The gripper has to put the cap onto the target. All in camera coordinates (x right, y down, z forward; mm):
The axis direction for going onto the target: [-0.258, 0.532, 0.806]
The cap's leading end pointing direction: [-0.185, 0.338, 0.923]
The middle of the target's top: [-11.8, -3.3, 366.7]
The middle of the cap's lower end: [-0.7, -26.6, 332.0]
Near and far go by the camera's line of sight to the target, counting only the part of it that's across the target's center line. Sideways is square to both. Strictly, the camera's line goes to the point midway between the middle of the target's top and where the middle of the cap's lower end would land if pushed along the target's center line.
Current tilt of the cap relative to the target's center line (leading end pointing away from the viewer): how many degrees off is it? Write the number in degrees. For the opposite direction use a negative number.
+14
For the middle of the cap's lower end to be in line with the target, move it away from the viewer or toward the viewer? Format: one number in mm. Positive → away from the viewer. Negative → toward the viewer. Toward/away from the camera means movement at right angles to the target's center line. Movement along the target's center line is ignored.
-0.2
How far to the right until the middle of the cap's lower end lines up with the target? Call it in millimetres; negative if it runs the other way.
+0.2
